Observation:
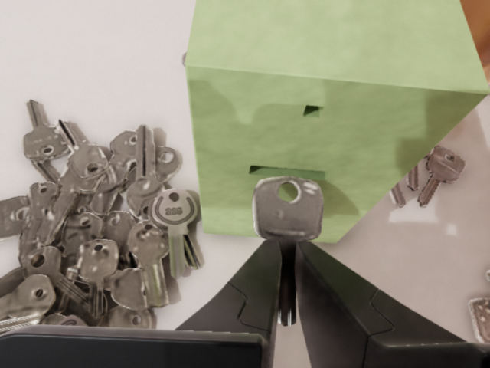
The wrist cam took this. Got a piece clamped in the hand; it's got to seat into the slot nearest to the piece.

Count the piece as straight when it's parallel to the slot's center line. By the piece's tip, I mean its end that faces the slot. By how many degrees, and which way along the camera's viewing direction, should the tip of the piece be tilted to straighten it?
16° away from the camera
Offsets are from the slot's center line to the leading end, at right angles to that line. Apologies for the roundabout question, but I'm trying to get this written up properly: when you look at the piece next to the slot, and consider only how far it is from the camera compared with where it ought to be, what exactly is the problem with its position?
It's too close to the camera
